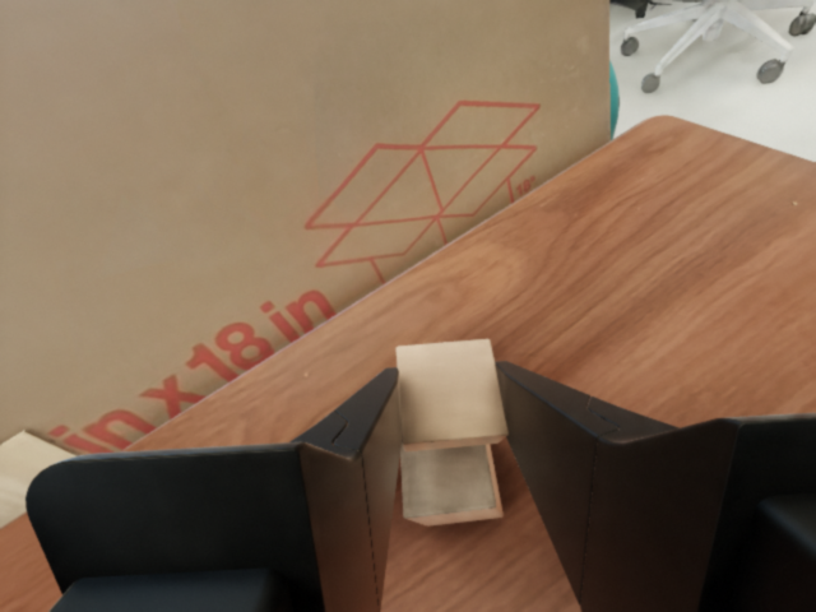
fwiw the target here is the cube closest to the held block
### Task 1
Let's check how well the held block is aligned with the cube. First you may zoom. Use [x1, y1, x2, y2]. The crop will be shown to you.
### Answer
[280, 280, 570, 570]
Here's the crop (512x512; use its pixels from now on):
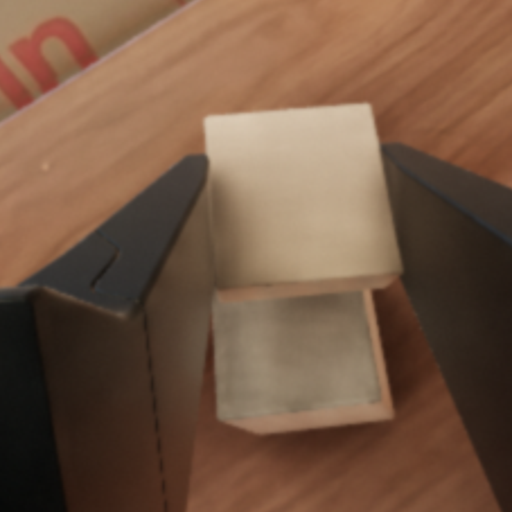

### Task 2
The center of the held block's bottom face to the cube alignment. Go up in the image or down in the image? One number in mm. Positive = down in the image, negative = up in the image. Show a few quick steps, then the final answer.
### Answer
Leading end at (292, 213), cube at (287, 321)
Gap along the axis ≈ 10.4 mm
Pushed straight on, it lands at (301, 232)
Its miss has a component of 87.4 px up in the image
Scale that way ≈ 5.46 px/mm
Offset = 87.4 / 5.46 = 16.0 mm
=> 16.0

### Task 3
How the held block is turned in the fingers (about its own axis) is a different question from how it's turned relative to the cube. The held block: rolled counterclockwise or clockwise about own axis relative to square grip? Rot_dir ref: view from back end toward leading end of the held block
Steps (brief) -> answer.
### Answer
Across its leading end, its midline runs from (213, 220) to (371, 206)
Square in the fingers, that would run from (212, 218) to (371, 209)
So it's rolled about 2° counterclockwise
=> Counterclockwise

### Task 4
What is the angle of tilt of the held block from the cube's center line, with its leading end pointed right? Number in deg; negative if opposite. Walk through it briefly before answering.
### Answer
Leading end at (292, 213)
10 mm back along its center line: (296, 198)
If it were straight, that would be at (281, 193)
The difference has a component of 13.4 px right
At about 5.87 px/mm, that's 13.4 / 5.87 = 2.3 mm
Its back end leans asin(2.3 / 10) = 13° that way, so its leading end points left
=> -13

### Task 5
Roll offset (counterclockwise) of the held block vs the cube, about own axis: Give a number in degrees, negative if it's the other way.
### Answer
0

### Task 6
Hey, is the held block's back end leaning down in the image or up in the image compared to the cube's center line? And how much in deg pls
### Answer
Down, 6 deg

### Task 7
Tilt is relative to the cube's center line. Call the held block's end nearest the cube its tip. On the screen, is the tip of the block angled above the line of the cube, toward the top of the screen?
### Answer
Yes
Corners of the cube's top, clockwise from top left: (208, 252), (351, 230), (383, 405), (215, 421)
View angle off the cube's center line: 15 deg
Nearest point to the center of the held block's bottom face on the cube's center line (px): (276, 307)
